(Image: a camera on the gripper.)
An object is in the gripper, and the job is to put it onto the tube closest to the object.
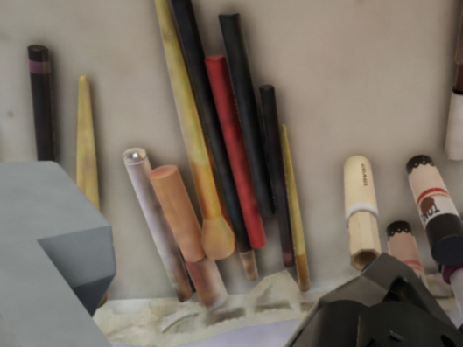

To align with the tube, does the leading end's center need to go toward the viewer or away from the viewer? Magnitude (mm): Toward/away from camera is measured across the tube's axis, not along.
2.9 mm toward
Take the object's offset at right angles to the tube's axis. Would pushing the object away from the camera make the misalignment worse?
Yes
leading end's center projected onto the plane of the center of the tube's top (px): (379, 263)
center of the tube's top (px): (366, 260)
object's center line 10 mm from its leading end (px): (388, 289)
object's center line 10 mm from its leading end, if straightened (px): (383, 290)
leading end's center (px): (380, 271)
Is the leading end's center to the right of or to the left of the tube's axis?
right
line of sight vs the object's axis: 48°
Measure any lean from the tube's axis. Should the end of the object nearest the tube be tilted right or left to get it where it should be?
right
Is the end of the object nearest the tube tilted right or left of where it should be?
left
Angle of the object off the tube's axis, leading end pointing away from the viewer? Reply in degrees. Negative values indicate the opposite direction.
1
